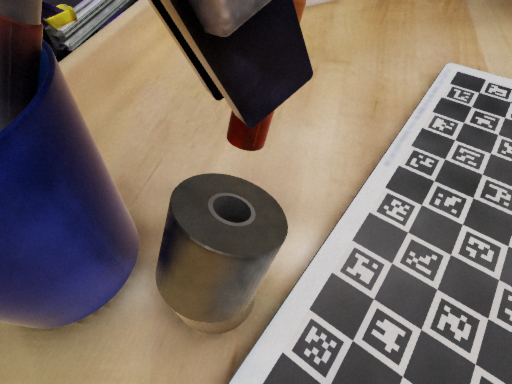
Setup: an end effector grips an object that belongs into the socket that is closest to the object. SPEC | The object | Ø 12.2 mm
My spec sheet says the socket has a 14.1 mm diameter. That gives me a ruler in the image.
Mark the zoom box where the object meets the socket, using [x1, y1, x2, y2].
[170, 110, 310, 250]
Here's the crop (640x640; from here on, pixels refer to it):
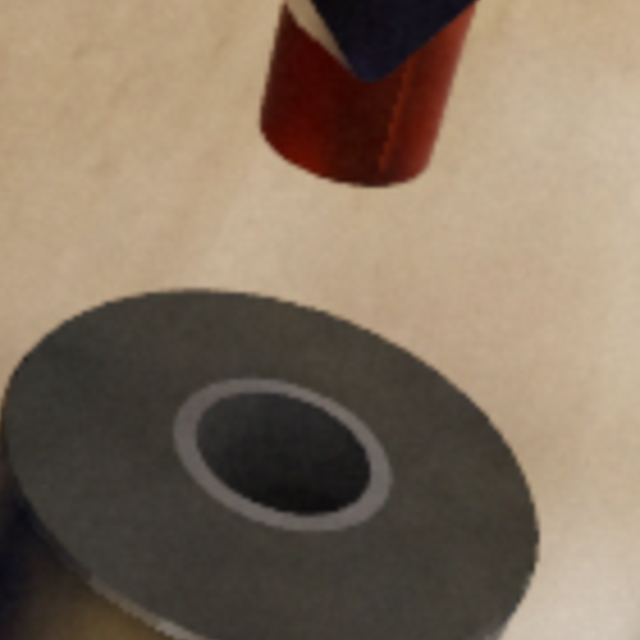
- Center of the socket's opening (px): (284, 450)
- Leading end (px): (343, 145)
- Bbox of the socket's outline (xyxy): [196, 392, 370, 515]
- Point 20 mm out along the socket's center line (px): (363, 237)
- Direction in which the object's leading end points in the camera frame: [-0.24, 0.78, 0.58]

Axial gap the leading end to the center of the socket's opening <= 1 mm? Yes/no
No
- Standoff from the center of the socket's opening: 24.7 mm
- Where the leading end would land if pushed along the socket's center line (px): (251, 414)

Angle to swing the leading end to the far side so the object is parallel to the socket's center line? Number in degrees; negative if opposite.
-1

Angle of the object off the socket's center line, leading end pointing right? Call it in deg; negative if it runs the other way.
4

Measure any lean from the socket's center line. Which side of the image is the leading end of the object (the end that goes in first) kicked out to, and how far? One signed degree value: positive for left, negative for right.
-4°

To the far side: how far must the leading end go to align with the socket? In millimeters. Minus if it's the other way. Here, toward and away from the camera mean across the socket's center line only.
-2.9
